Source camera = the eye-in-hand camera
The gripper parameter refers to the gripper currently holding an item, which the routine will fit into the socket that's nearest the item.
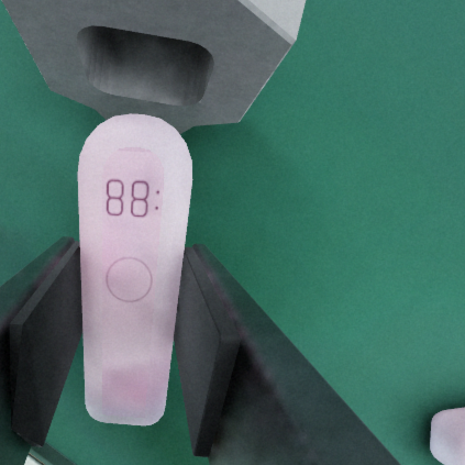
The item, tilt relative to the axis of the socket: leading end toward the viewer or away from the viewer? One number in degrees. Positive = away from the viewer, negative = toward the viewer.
-13
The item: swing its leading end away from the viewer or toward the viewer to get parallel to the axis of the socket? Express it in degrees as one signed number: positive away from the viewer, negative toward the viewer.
13
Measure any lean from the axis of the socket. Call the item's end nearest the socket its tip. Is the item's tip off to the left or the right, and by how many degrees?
The left, 7°
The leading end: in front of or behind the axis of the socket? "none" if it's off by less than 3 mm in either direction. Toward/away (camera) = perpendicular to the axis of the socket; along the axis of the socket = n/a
none
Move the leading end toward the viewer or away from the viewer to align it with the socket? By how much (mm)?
Toward, 0.1 mm
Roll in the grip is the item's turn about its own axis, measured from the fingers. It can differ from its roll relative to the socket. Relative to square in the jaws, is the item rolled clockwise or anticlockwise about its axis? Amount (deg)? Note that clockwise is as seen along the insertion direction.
Anticlockwise, 2 deg
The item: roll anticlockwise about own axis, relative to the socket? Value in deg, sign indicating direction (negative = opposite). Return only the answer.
1
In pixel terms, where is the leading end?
(138, 118)
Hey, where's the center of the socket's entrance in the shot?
(144, 72)
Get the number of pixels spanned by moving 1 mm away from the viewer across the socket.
2.4
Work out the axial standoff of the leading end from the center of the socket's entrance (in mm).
10.2 mm
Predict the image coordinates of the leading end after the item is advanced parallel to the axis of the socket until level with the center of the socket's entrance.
(145, 73)
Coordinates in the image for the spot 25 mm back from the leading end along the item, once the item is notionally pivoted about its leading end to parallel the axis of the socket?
(124, 219)
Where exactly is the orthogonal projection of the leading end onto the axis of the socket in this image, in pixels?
(138, 118)
